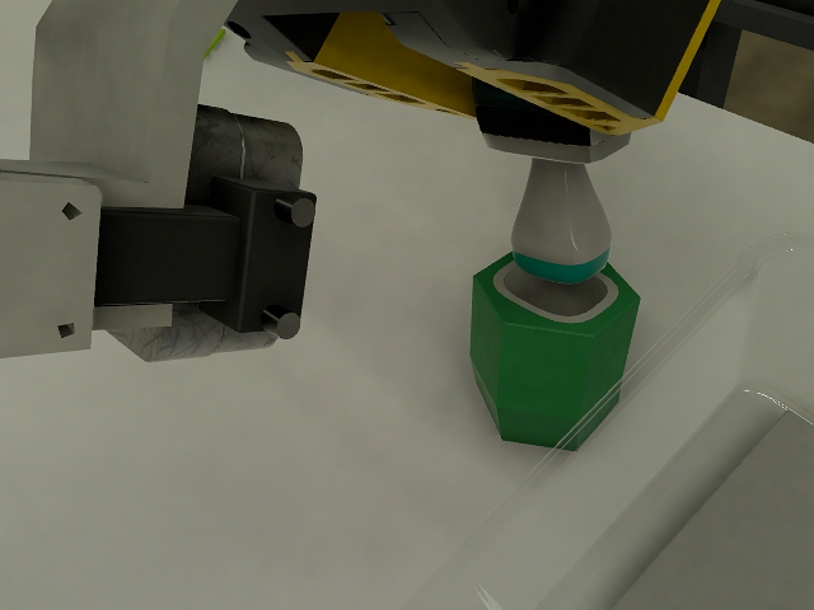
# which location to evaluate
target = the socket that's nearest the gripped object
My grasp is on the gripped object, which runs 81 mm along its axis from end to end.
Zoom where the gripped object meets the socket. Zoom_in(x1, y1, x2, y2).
zoom_in(360, 30, 720, 390)
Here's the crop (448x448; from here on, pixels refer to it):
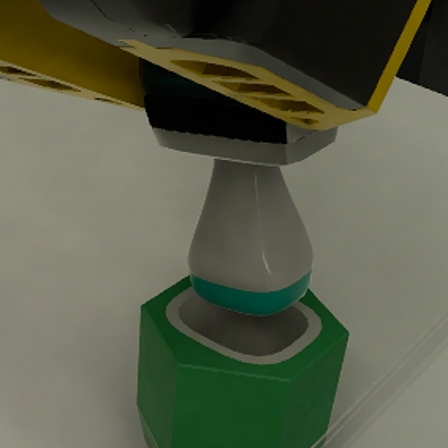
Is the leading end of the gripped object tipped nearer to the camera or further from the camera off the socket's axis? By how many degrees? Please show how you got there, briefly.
If it were straight, the gripped object would be seen about 57° from end-on
It's seen about 62° from end-on
Its rear end leans 62 - 57 = 5° further from the camera, so its leading end points nearer to the camera
=> nearer, 5°
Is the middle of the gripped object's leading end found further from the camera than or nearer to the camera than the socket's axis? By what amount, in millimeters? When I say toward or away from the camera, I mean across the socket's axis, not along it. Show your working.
Leading end at (250, 298), socket at (242, 317)
Gap along the axis ≈ 2.2 mm
Pushed straight in, it lands at (249, 305)
Its miss has a component of 12.2 px further from the camera
Scale that way ≈ 2.35 px/mm
Offset = 12.2 / 2.35 = 5.2 mm
=> further, 5.2 mm
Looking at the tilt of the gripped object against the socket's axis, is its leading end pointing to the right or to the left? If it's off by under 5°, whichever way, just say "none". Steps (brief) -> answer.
Leading end at (250, 298)
30 mm back along its center line: (245, 179)
If it were straight, that would be at (266, 184)
The difference has a component of 21.2 px to the left
At about 4.62 px/mm, that's 21.2 / 4.62 = 4.6 mm
Its rear end leans asin(4.6 / 30) = 9° that way, so its leading end points to the right
=> right
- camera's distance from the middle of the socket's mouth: 20.3 cm
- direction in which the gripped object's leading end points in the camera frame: [0.15, 0.85, 0.50]
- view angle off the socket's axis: 55°
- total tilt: 10°
